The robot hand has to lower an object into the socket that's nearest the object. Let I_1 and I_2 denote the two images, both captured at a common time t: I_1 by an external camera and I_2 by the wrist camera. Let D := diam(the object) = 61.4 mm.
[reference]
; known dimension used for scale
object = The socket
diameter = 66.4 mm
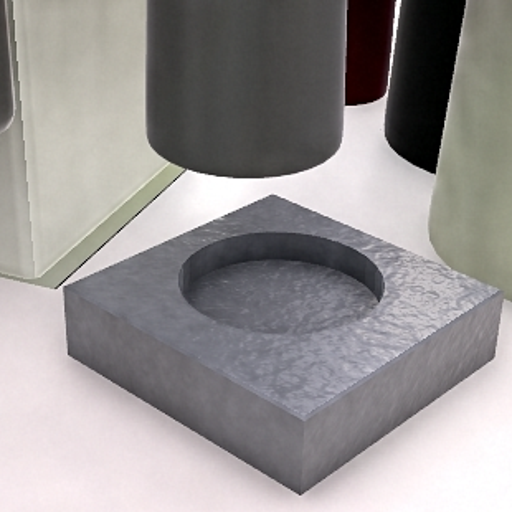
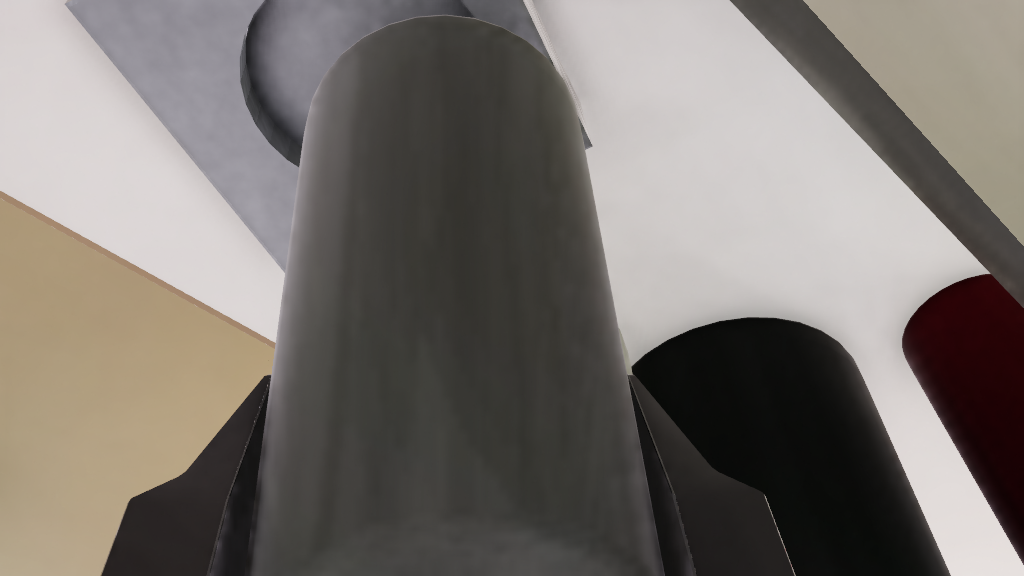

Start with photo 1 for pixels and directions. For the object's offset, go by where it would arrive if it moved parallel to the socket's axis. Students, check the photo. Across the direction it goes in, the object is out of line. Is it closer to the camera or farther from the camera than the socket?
Farther
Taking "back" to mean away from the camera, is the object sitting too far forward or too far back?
too far back
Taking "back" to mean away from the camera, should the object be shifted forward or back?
forward
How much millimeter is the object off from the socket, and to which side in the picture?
13 mm to the left
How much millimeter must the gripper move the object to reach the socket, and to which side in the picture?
13 mm to the right
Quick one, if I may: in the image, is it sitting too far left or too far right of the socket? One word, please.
left
